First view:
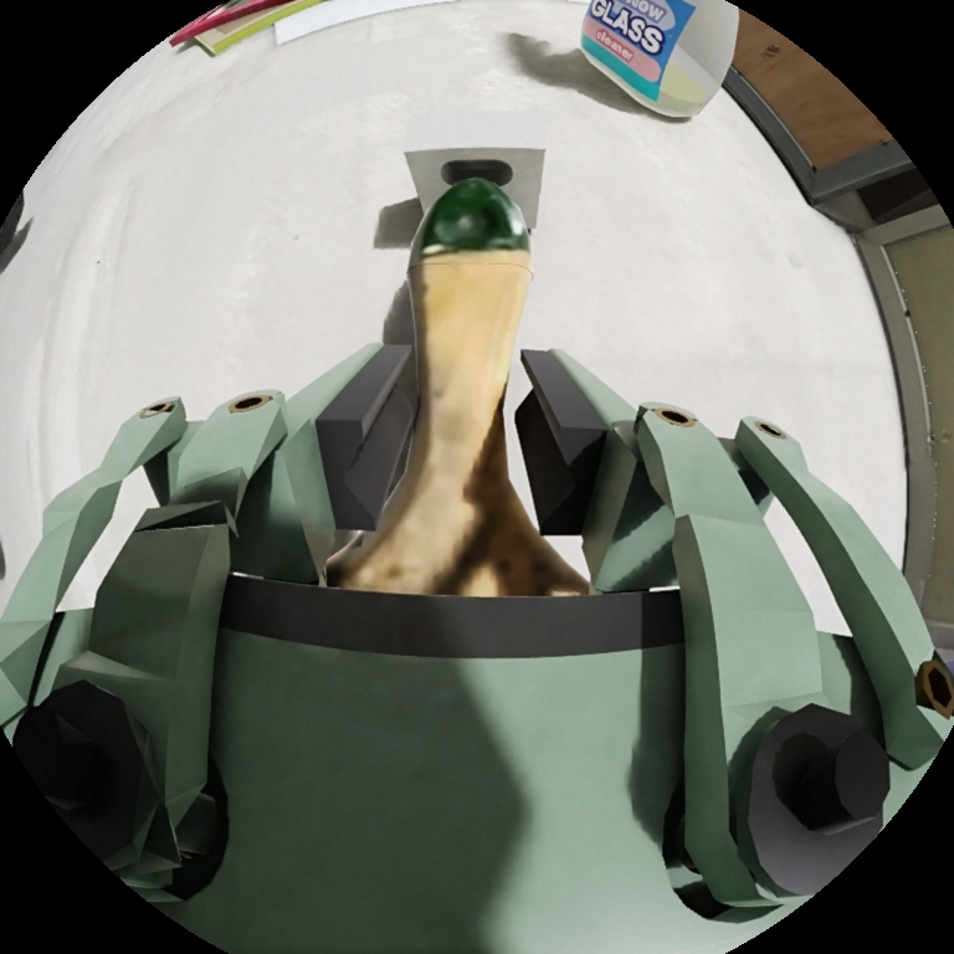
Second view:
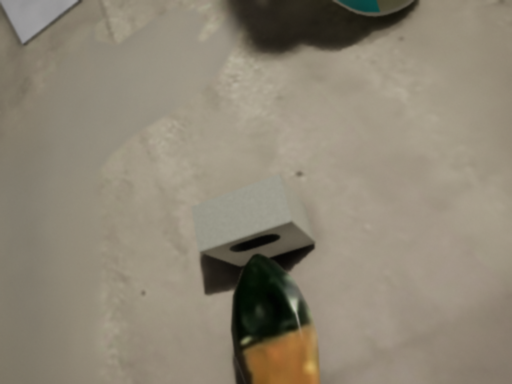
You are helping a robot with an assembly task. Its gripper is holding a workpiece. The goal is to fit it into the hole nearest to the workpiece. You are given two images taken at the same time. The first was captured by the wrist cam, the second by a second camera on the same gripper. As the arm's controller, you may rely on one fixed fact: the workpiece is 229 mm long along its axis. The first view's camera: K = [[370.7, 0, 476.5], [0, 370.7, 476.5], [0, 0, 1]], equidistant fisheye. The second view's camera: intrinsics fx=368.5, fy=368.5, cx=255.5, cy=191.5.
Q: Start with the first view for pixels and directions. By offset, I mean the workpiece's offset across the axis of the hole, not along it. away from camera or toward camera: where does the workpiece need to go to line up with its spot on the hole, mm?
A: away from camera, 2.6 mm
